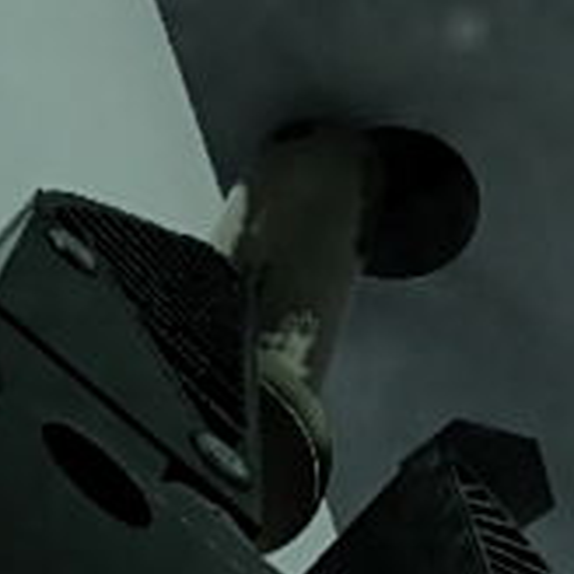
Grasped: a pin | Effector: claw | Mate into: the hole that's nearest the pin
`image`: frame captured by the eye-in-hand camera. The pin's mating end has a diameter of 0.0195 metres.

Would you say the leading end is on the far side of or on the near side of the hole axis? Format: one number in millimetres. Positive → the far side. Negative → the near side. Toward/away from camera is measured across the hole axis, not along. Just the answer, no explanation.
-3.1
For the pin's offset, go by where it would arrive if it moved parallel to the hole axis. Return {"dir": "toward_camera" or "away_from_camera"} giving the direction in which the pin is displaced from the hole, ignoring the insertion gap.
{"dir": "toward_camera"}
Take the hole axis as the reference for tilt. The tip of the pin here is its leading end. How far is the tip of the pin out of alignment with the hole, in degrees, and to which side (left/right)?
7 degrees, right
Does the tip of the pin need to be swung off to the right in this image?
No.
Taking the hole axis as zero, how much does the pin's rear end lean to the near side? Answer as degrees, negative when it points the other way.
+1
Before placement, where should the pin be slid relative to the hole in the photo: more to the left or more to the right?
It should be slid more to the right.
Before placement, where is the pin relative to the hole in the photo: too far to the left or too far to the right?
It's too far to the left.
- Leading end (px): (317, 181)
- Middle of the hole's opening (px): (392, 204)
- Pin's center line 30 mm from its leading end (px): (269, 292)
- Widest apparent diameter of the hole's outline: 175 px
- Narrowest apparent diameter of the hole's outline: 152 px
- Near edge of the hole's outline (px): (401, 127)
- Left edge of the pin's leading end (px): (247, 169)
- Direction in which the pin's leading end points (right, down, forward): [0.23, -0.34, 0.91]
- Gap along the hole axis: 1.7 mm
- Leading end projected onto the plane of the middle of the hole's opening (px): (318, 175)
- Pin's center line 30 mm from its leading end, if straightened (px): (298, 301)
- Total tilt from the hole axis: 7 degrees
